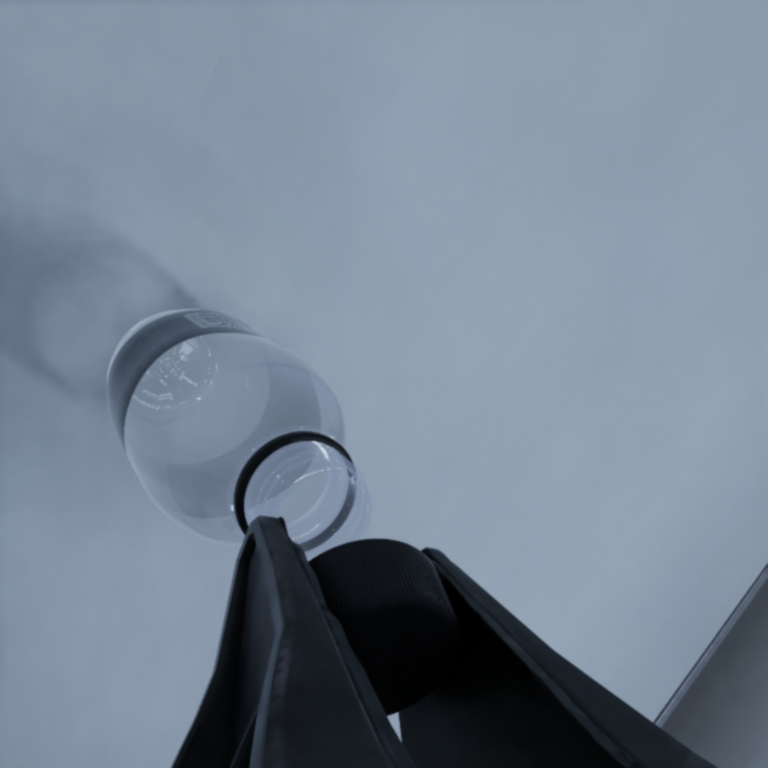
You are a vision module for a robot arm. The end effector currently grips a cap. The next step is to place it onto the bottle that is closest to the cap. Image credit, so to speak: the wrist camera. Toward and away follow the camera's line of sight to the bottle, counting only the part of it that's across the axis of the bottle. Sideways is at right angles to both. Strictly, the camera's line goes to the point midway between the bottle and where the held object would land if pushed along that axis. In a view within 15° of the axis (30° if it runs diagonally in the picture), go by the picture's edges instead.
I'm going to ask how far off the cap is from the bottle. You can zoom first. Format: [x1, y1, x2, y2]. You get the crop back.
[110, 390, 460, 740]
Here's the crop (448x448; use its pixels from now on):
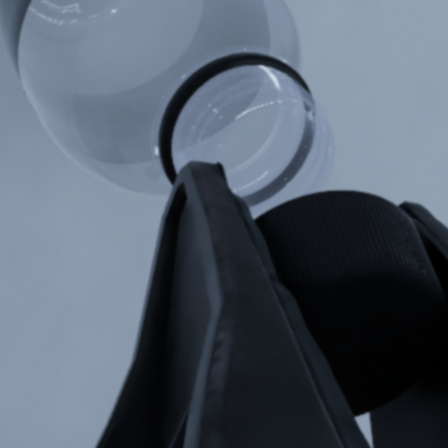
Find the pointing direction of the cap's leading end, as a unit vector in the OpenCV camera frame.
[-0.26, -0.48, 0.84]
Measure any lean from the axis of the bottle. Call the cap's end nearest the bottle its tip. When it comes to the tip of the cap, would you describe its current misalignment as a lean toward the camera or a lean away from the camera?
Toward
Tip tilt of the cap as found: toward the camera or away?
As found, the tip is tilted 3° toward the camera.
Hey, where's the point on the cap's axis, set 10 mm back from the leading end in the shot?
(336, 327)
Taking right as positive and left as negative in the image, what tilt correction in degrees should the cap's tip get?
-19°
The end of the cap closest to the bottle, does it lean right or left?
It leans right.
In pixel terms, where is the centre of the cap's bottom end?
(319, 271)
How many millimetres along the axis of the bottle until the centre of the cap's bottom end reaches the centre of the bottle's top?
29.5 mm
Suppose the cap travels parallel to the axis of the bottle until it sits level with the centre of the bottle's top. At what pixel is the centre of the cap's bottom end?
(239, 182)
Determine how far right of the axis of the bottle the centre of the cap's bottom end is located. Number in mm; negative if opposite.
-6.0
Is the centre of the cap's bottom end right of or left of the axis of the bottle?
left
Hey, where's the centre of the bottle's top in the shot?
(272, 165)
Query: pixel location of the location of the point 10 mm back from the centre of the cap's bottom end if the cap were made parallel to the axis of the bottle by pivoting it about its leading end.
(353, 309)
